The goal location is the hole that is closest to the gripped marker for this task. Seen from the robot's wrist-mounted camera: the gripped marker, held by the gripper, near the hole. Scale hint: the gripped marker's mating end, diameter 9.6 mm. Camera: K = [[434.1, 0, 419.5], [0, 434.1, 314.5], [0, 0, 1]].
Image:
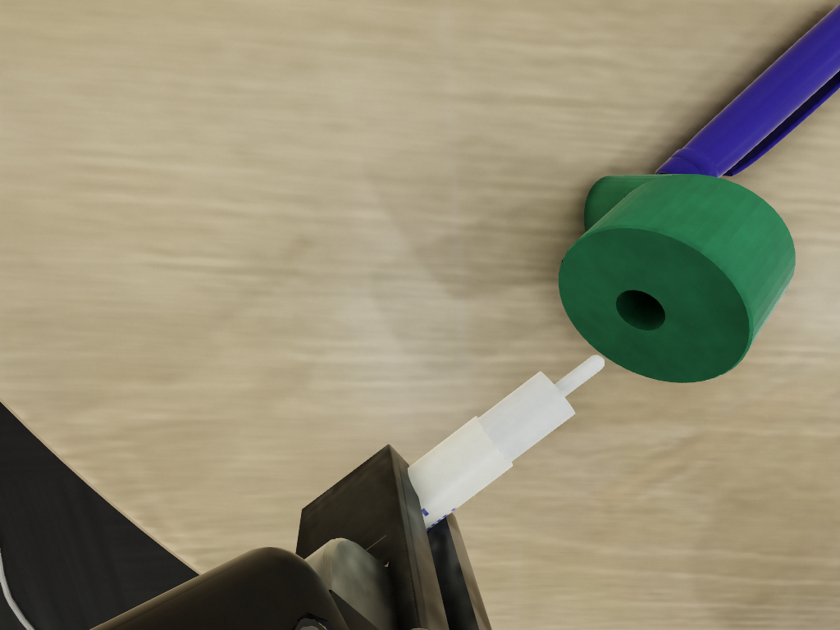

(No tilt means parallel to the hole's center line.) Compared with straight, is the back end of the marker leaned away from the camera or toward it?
Away from the camera

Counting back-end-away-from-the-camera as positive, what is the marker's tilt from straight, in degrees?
25 degrees

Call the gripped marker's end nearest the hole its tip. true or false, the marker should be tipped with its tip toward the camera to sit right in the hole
false

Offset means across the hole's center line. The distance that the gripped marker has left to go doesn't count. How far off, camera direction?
4.1 mm too close to the camera.

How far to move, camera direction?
4.1 mm away from the camera.

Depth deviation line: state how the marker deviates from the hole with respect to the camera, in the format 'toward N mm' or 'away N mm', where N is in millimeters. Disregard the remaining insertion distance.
toward 4.1 mm

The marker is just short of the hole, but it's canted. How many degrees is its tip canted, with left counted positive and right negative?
-11°

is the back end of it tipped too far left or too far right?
left
